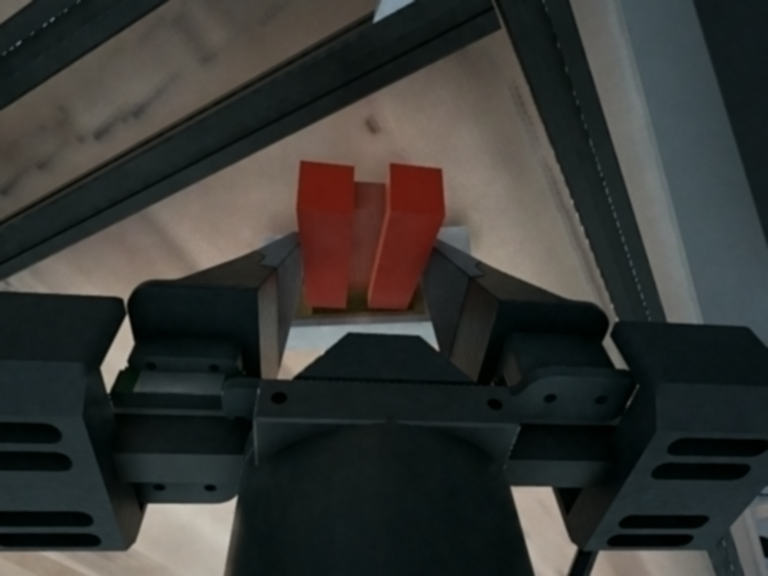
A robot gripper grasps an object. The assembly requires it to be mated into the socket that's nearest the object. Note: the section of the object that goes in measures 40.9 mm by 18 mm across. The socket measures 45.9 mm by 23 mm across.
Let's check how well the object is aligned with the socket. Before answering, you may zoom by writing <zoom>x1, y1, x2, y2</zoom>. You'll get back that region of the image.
<zoom>240, 120, 490, 370</zoom>
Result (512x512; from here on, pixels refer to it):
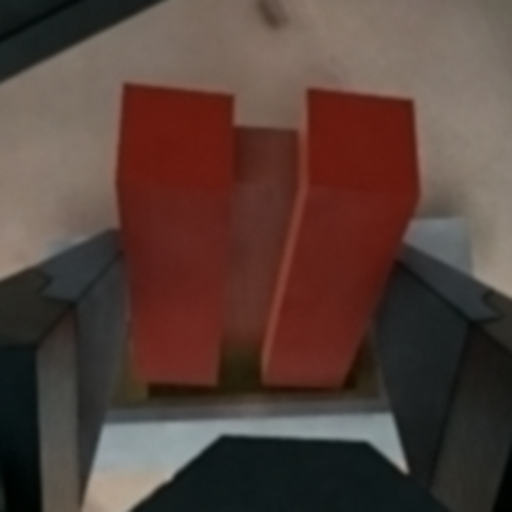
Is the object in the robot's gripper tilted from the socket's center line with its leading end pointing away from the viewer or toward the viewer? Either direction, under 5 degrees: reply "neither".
neither
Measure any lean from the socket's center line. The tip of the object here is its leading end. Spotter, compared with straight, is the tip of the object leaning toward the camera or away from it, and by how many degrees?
Away from the camera, 3°
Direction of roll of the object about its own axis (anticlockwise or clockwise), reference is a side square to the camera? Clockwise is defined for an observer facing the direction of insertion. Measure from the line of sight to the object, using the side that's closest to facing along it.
Anticlockwise
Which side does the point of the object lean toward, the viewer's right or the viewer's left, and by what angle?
The viewer's left, 11°
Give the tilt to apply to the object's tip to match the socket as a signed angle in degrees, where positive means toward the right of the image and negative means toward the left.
+11°
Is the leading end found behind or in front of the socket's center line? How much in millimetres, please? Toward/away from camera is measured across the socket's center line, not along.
In front, 2.3 mm
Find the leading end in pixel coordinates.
[239, 345]
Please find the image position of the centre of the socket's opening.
[241, 343]
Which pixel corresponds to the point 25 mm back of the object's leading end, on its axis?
[249, 281]
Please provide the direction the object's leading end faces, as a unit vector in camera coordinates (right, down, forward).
[-0.11, 0.46, 0.88]
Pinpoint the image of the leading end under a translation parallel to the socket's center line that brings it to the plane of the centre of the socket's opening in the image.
[241, 353]
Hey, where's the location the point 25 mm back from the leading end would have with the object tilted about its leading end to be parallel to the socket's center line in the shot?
[221, 280]
